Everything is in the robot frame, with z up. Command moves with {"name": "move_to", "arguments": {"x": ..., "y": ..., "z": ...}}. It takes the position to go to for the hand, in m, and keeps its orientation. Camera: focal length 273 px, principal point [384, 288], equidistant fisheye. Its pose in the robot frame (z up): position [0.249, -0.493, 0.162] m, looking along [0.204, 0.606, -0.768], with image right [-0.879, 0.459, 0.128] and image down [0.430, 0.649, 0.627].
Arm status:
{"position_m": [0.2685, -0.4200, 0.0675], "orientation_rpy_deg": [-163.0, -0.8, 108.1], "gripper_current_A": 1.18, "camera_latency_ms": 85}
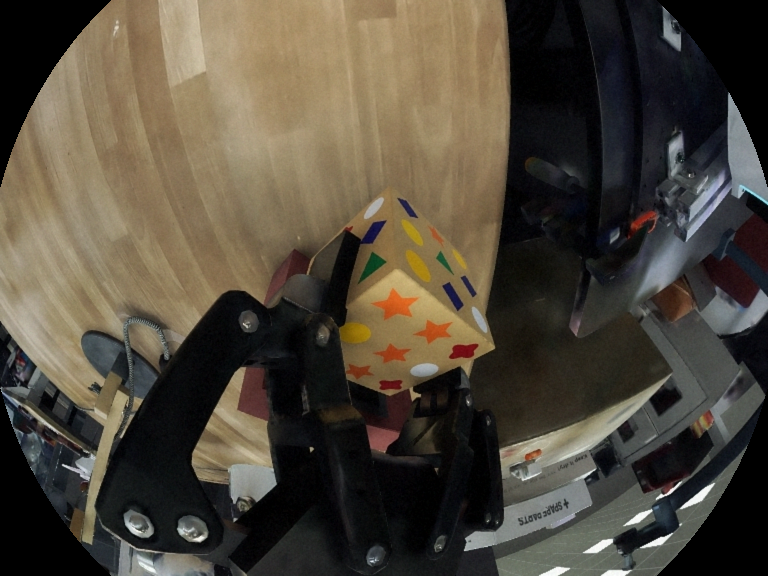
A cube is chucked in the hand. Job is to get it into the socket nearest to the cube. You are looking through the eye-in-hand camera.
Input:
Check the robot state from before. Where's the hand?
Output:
[0.2685, -0.4200, 0.0675]

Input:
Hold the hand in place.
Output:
{"name": "move_to", "arguments": {"x": 0.2685, "y": -0.4200, "z": 0.0675}}
